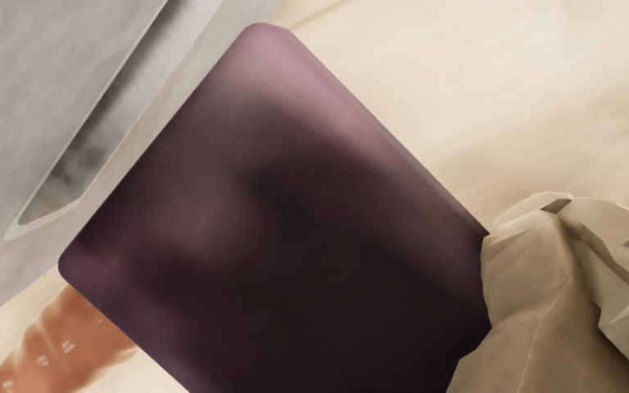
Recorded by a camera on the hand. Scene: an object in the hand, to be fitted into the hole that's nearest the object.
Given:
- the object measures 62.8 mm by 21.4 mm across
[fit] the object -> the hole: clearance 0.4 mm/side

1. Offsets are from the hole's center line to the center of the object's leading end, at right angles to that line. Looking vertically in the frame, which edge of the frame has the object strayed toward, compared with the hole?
The bottom edge
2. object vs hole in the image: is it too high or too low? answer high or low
low
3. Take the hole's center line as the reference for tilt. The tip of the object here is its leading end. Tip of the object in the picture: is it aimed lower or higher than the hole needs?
higher
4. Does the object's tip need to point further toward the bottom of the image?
Yes
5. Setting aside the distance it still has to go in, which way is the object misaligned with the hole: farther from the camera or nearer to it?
Nearer
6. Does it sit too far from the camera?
No.
